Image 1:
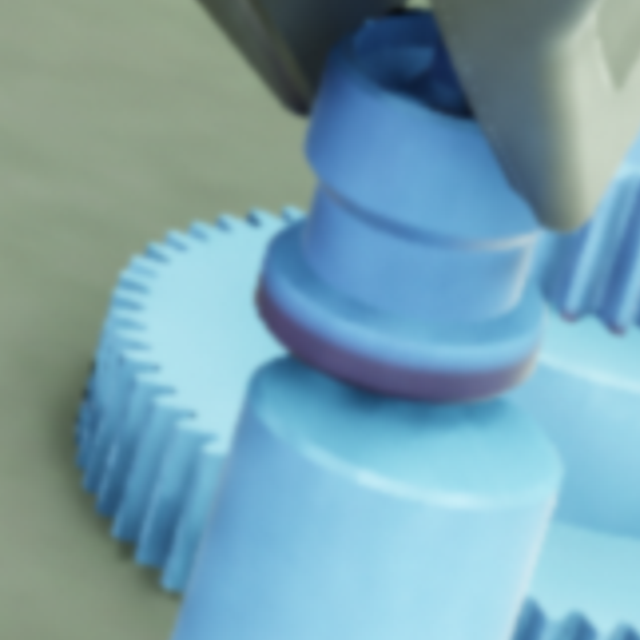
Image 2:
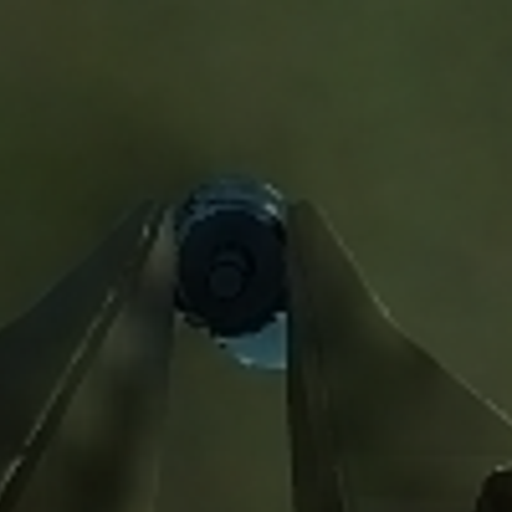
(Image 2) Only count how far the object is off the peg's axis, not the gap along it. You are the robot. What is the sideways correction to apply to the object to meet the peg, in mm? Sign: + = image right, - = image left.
+4.0 mm
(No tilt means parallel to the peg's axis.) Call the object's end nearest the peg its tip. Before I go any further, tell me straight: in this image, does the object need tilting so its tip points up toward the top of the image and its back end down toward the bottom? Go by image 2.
No
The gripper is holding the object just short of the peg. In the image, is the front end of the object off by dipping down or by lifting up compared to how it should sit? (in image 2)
up
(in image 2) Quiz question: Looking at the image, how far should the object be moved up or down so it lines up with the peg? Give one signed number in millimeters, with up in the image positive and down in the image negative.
-4.8 mm
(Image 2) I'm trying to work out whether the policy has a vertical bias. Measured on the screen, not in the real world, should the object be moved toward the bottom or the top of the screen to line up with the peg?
Bottom
